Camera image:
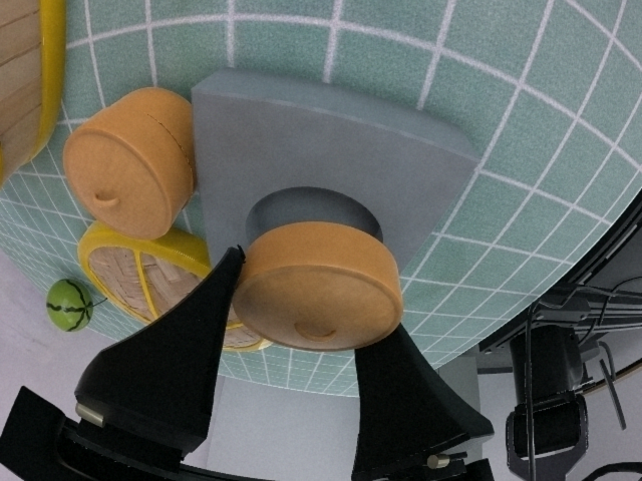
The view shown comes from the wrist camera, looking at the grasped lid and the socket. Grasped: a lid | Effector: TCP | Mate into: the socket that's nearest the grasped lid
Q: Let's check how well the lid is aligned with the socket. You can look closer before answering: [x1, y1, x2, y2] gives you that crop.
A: [150, 130, 430, 410]
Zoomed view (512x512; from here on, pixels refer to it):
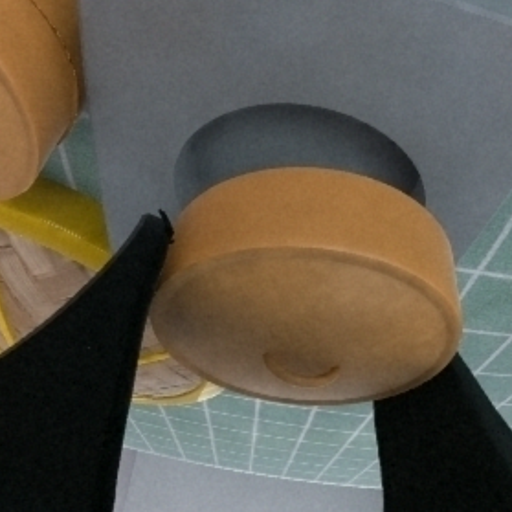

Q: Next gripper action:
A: Tilt the lid's rear end 2° left and 4° farther from the camera, pivoting on its leading end. Move the lid 5.2 mm left and 2.8 mm farther from the camera. Then push it straight in.

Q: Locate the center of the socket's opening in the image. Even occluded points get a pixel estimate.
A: [296, 205]

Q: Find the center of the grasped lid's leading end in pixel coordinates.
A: [309, 275]

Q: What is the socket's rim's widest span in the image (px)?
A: 253 px

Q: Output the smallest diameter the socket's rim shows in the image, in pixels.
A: 169 px

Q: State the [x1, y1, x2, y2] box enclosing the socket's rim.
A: [173, 103, 425, 275]

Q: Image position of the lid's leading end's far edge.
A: [297, 343]

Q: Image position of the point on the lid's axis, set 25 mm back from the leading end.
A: [301, 380]

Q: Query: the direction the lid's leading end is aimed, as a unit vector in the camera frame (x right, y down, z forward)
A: [0.06, -0.70, 0.71]

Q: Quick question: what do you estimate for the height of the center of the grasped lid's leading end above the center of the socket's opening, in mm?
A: 21.5 mm

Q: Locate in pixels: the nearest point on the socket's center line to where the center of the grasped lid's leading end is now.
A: [284, 278]

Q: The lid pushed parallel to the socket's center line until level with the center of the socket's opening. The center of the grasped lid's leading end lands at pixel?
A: [318, 200]
